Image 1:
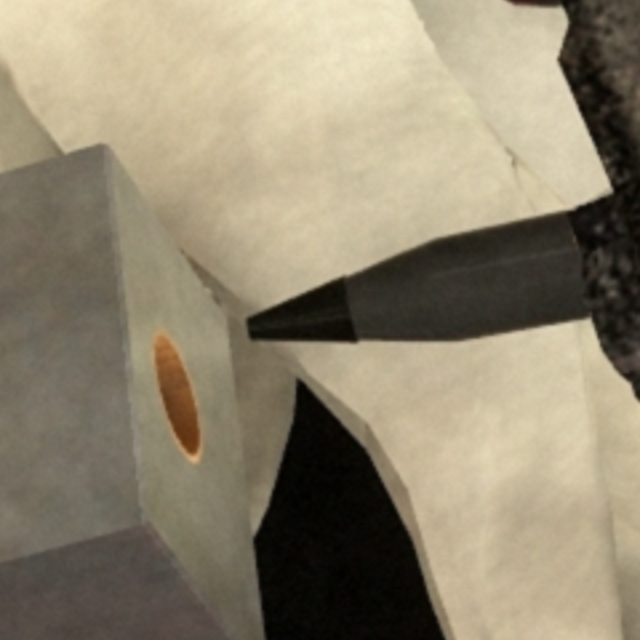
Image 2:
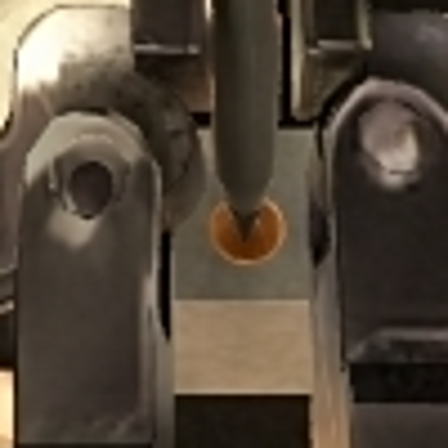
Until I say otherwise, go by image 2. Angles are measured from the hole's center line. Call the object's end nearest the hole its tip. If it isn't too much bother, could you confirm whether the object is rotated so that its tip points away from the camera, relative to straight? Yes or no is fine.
No

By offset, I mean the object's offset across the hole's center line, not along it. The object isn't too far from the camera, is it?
No, it isn't.

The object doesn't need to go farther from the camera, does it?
Yes, it does.

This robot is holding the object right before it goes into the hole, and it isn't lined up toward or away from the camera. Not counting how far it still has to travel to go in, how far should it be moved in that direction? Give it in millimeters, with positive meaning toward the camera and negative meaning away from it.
-6.7 mm
